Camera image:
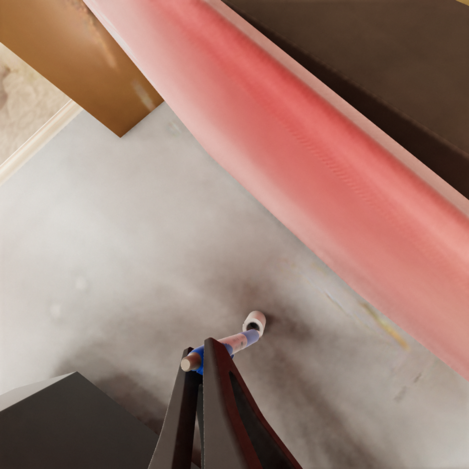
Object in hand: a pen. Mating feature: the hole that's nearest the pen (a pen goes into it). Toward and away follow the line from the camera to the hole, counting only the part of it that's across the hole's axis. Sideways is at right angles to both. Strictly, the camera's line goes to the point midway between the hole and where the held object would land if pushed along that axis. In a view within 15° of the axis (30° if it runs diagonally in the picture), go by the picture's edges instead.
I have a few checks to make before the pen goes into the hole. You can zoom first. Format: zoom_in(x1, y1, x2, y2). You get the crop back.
zoom_in(220, 280, 320, 380)
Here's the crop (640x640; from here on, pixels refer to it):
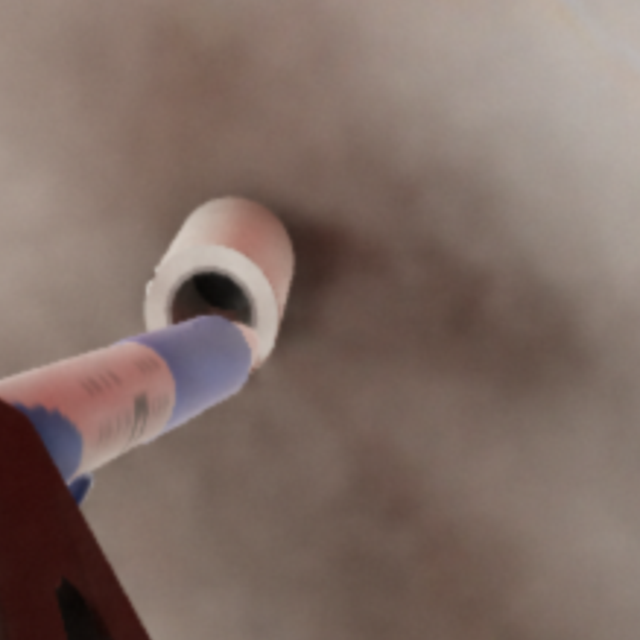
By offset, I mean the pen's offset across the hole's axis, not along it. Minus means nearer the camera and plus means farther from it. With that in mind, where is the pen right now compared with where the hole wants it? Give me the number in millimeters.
-5 mm
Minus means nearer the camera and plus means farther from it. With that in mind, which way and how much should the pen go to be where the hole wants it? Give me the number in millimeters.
+5 mm
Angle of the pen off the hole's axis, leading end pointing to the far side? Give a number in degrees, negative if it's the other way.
7
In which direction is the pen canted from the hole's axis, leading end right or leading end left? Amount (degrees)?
right, 10°
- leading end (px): (245, 343)
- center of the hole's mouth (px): (211, 313)
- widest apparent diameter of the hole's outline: 86 px
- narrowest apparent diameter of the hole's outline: 78 px
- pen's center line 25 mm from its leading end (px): (206, 360)
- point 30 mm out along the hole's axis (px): (187, 370)
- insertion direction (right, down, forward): [0.18, 0.12, 0.97]
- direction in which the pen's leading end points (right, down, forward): [0.29, 0.29, 0.91]
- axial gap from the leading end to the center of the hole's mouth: 26 mm
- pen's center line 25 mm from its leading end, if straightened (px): (228, 398)
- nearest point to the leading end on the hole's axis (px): (191, 360)
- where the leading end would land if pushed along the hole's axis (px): (259, 297)
